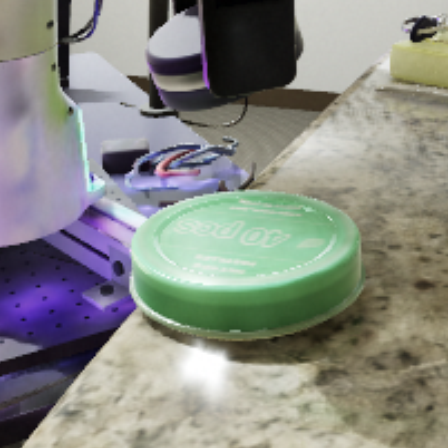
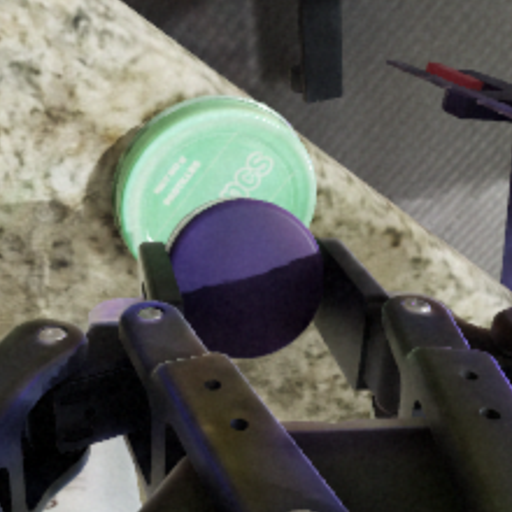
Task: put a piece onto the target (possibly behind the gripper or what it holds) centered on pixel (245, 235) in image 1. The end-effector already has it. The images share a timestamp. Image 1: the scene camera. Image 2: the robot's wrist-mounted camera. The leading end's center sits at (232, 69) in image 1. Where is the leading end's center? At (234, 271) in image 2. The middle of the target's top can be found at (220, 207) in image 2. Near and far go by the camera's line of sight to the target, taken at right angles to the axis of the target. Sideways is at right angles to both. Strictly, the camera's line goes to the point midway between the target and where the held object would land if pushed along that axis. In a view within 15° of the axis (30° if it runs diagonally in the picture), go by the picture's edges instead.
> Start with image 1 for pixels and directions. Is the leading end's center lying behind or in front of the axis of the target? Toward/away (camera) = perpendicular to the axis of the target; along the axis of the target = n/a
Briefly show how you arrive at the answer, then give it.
Image 1: leading end at (232, 69), target at (245, 235)
Image 2: leading end at (234, 271), target at (220, 207)
Let g be the gap along the axis, d the offset away from image 1's camera, and s the offset to the right in image 1
s ≈ -2.9 mm
In image 1 it looks 42.4 mm out along the axis: 0.91 g + 0.41 d = 42.4
In image 2 it looks -5.7 mm across the axis (right is positive): 0.7 d - 0.72 s = -5.7
Solving: g = 51.6 mm, d = -11.1 mm
=> in front
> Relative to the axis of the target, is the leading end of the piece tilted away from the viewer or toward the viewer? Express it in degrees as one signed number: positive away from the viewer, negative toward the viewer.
11
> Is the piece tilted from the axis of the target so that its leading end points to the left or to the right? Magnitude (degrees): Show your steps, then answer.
Leading end at (232, 69)
10 mm back along its center line: (220, 35)
If it were straight, that would be at (233, 30)
The difference has a component of 12.9 px to the left
At about 3.83 px/mm, that's 12.9 / 3.83 = 3.4 mm
Its tail end leans asin(3.4 / 10) = 20° that way, so its leading end points to the right
=> right, 20°
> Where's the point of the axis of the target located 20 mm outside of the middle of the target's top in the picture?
(243, 170)
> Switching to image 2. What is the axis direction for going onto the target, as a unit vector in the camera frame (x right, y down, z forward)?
[-0.14, -0.42, 0.90]
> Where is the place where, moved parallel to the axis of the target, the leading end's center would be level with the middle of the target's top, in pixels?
(192, 194)
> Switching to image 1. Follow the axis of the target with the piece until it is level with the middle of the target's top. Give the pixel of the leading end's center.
(236, 252)
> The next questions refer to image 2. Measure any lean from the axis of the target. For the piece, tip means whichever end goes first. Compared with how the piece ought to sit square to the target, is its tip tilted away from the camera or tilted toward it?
Away from the camera
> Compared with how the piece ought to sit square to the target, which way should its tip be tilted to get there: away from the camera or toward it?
Toward it
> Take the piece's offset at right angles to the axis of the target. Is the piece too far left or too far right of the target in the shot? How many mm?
Left, 5.9 mm
